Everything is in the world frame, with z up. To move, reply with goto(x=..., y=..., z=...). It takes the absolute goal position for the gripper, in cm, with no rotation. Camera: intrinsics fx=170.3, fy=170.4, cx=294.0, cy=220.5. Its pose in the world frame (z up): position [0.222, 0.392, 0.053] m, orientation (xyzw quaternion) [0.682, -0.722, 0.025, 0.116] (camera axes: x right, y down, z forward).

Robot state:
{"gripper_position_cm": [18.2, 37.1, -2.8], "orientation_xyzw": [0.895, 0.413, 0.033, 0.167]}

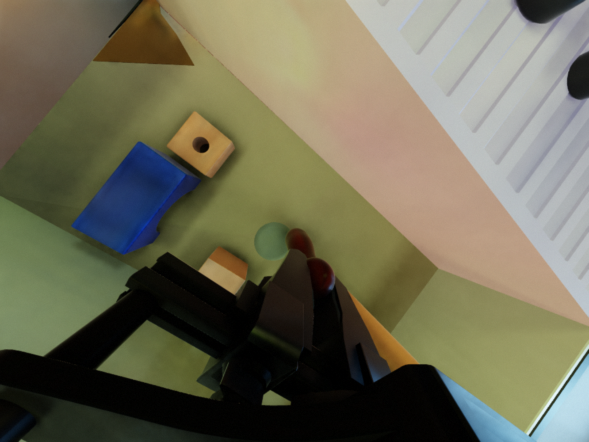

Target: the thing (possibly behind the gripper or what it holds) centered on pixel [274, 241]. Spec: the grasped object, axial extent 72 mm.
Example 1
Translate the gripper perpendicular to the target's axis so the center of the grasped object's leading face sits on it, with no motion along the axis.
goto(x=17.8, y=38.8, z=-2.8)

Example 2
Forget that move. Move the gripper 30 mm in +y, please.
goto(x=18.2, y=40.1, z=-2.8)
